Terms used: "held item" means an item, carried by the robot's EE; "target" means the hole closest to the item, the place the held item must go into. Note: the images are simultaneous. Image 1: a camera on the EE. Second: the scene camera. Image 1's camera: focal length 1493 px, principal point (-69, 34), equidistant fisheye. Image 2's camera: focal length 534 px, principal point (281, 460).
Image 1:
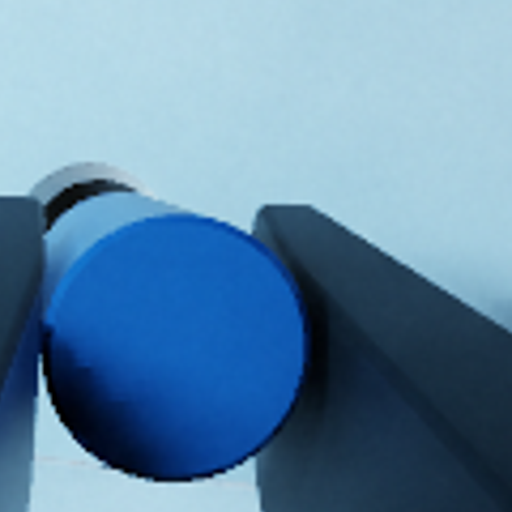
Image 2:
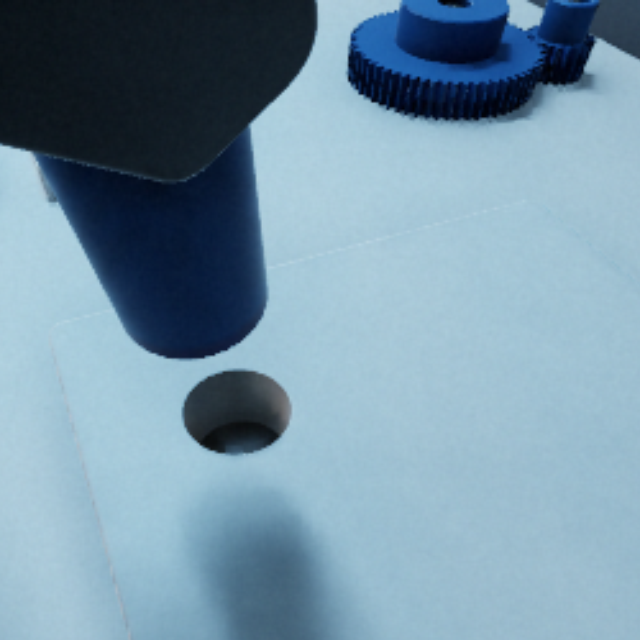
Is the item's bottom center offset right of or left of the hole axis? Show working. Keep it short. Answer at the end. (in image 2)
Bottom at (193, 299), hole at (237, 409)
Gap along the axis ≈ 27.4 mm
Pushed straight in, it lands at (217, 448)
Its miss has a component of 24.4 px left
Scale that way ≈ 6.62 px/mm
Offset = 24.4 / 6.62 = 3.7 mm
So: Left
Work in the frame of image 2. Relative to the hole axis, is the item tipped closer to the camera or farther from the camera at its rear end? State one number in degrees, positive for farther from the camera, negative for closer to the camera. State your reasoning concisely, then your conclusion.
If it were straight, the item would be seen about 51° from end-on
It's seen about 42° from end-on
Its rear end leans 51 - 42 = 9° closer to the camera, so its bottom points farther from the camera
So: -9
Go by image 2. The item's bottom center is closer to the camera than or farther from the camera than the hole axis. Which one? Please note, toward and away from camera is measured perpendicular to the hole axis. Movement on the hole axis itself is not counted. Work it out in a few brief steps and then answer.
Bottom at (193, 299), hole at (237, 409)
Gap along the axis ≈ 27.4 mm
Pushed straight in, it lands at (217, 448)
Its miss has a component of 36.8 px closer to the camera
Scale that way ≈ 5.25 px/mm
Offset = 36.8 / 5.25 = 7.0 mm
So: Closer
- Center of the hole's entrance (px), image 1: (89, 239)
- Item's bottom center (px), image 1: (121, 279)
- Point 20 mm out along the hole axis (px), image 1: (72, 221)
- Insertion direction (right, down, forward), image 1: [0.18, 0.22, 0.96]
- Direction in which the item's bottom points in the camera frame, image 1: [0.06, 0.08, 1.00]
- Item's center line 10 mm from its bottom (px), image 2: (170, 223)
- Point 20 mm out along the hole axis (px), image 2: (227, 307)
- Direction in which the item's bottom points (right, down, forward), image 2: [0.05, 0.39, 0.92]
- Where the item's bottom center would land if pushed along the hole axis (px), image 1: (136, 295)
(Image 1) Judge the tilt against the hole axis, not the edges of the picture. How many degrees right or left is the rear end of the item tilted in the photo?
7° right.
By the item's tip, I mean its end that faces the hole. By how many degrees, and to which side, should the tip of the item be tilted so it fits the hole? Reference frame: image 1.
7° to the right
